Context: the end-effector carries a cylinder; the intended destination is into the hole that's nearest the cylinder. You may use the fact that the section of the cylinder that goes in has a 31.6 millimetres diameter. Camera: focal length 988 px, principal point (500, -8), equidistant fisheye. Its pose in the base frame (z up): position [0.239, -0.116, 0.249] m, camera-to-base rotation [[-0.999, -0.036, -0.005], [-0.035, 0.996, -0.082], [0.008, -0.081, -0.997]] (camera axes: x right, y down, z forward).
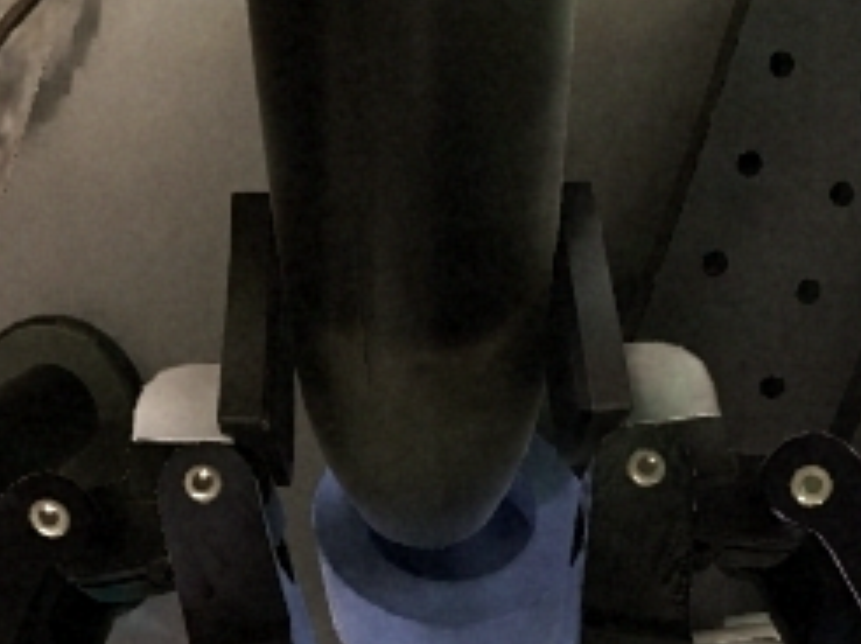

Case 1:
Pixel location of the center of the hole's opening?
(449, 509)

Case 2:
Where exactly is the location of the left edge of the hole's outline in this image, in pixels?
(362, 508)

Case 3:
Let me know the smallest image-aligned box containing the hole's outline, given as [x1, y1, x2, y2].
[362, 442, 536, 581]

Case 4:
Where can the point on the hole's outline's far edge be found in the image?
(447, 441)

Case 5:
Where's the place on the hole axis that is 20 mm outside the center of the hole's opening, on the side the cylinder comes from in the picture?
(449, 447)

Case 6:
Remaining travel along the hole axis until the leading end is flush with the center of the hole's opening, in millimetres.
5.4 mm

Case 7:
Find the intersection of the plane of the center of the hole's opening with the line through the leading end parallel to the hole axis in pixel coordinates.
(427, 511)

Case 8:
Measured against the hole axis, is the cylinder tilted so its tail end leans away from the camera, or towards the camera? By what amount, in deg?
1° away

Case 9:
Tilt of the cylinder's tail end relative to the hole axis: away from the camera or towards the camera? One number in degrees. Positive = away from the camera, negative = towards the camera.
1

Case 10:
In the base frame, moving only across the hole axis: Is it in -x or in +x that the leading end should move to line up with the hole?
-x

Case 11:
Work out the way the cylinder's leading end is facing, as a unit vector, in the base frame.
[-0.01, 0.86, -0.52]

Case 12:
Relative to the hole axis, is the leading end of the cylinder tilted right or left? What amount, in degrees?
0°
